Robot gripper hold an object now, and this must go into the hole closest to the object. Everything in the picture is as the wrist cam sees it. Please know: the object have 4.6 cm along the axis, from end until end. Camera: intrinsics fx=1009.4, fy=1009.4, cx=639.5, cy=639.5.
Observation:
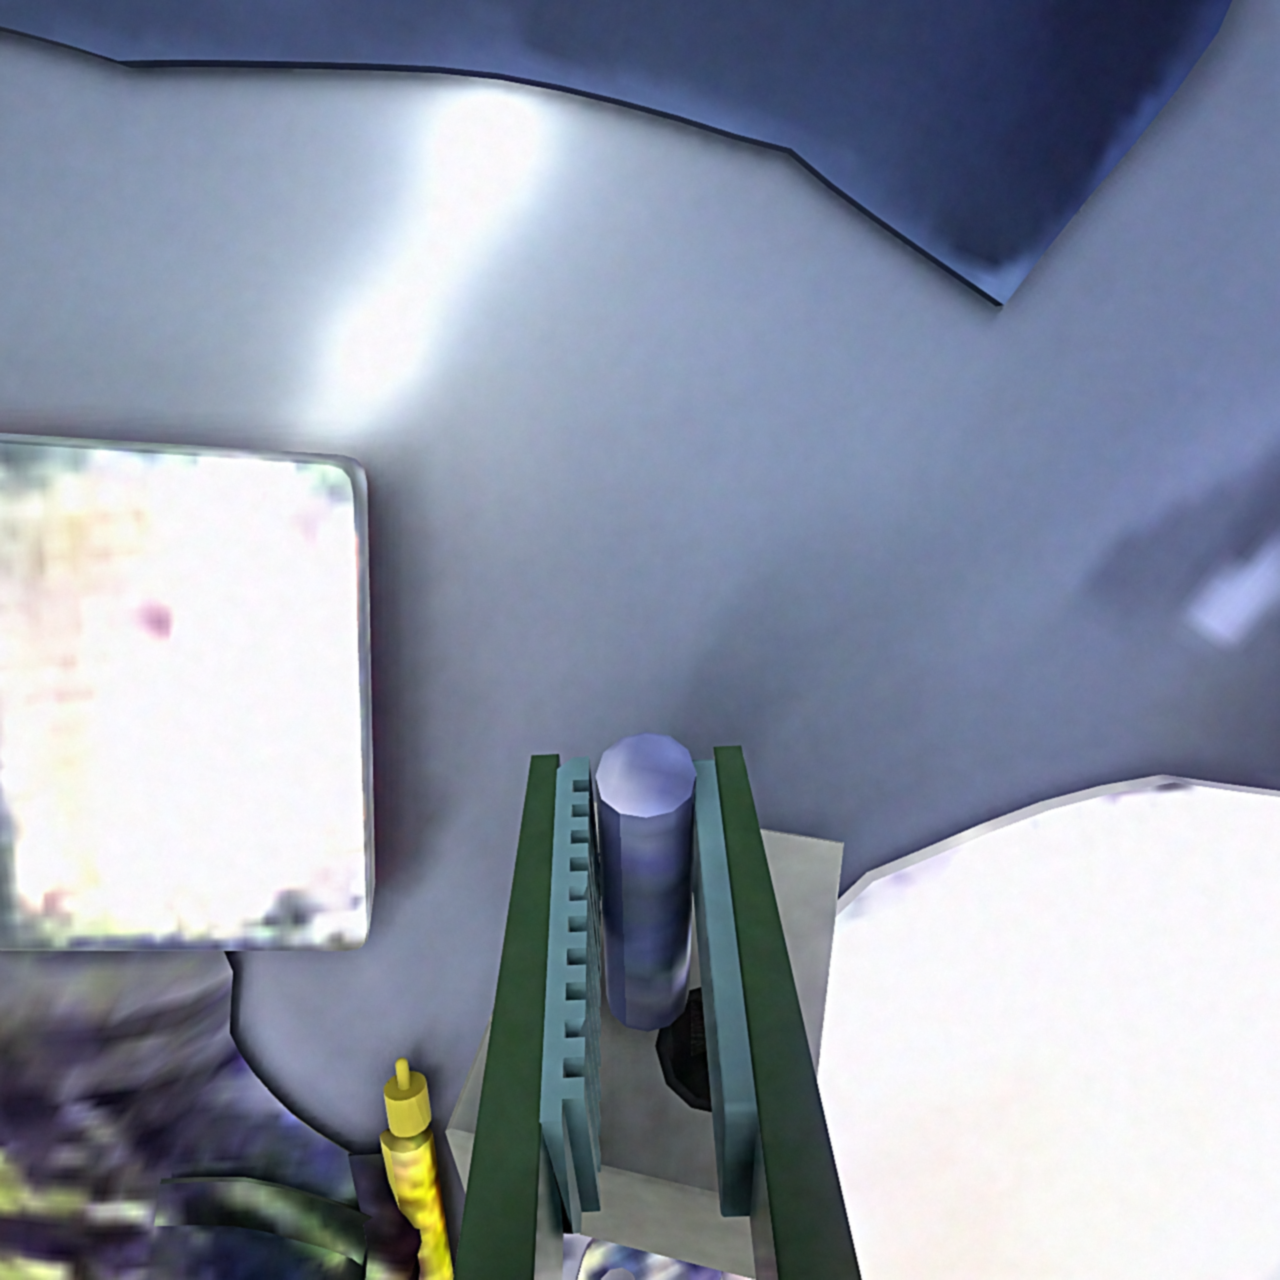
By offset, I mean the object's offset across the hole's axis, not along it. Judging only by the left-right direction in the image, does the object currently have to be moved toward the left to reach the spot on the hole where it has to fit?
No

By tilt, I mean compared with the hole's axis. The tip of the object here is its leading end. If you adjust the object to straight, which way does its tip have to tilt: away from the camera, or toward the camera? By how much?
Away from the camera, 4 degrees

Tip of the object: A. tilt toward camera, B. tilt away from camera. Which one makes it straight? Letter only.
B
